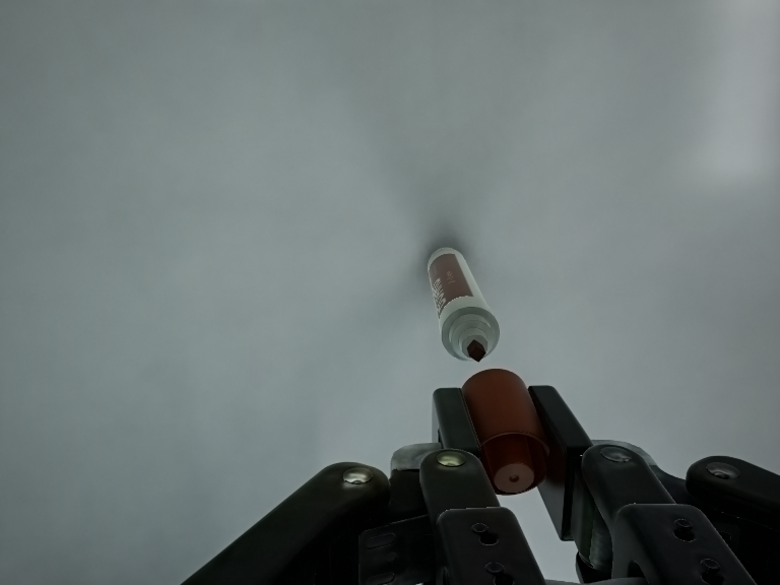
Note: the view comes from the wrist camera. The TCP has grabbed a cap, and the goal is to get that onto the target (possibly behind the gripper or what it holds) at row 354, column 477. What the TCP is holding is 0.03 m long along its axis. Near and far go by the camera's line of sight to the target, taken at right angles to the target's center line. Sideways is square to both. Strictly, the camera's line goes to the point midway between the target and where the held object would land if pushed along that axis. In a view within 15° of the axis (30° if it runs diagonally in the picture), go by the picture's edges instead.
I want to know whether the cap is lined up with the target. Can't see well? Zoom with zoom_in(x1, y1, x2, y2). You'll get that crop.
zoom_in(410, 330, 580, 500)
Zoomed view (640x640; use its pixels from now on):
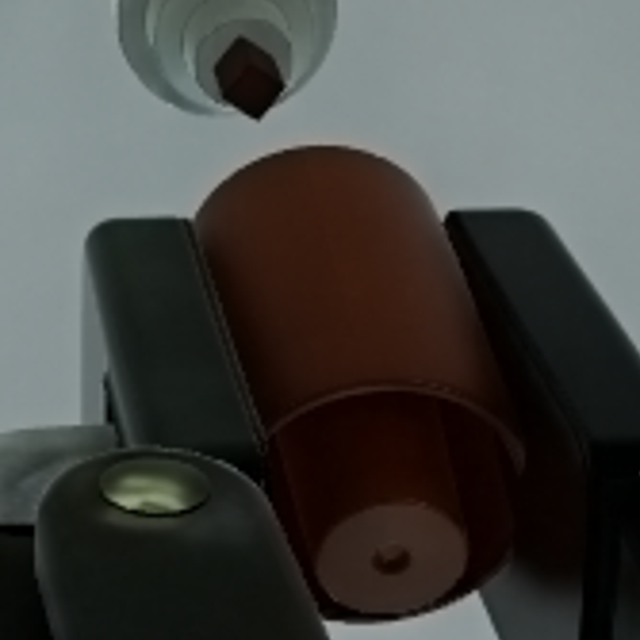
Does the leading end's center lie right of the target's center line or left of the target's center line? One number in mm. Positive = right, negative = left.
0.2
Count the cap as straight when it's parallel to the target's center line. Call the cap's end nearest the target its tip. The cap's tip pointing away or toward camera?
toward
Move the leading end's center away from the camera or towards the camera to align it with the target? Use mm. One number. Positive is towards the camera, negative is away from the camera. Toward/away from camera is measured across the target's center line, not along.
8.3
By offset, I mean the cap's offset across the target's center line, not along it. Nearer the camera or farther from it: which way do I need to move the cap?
Nearer the camera.
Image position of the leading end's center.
(312, 250)
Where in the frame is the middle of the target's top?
(254, 93)
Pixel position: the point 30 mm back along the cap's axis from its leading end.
(391, 556)
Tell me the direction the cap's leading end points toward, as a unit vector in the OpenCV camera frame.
[-0.01, -0.46, 0.89]
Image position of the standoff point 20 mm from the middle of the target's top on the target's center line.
(292, 203)
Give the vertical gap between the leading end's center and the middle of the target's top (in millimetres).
10.5 mm
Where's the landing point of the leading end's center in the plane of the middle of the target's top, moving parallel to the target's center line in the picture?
(290, 190)
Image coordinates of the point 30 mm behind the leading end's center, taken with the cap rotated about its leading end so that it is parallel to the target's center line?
(389, 469)
